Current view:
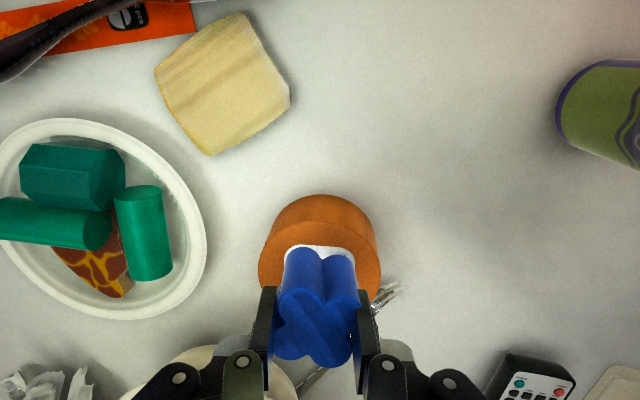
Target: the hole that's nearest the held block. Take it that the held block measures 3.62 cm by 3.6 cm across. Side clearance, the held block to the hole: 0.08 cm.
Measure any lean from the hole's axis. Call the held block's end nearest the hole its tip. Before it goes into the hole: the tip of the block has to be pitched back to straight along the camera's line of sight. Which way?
Toward the lens
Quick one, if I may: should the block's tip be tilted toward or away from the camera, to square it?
Toward
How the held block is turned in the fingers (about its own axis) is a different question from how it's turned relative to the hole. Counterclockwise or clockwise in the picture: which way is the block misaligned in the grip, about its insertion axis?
clockwise
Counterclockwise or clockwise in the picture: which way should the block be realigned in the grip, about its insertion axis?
counterclockwise
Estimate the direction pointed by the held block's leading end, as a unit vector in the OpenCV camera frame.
[-0.01, -0.30, 0.95]
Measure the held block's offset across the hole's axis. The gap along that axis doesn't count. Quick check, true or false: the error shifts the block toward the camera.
True
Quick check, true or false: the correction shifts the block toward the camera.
False
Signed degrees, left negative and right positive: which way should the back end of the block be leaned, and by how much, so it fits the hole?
-3°
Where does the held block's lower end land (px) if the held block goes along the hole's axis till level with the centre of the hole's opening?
[319, 253]
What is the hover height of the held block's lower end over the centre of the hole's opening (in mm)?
27.3
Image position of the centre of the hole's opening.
[318, 276]
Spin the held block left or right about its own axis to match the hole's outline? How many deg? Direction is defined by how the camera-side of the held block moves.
11° left
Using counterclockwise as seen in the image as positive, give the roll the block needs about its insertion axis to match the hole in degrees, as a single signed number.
11
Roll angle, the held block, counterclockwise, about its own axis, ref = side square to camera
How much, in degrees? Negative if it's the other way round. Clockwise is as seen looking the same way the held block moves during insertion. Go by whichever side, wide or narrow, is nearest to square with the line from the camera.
-14
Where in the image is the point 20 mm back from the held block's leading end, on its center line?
[315, 303]
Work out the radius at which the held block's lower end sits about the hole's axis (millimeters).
16.2
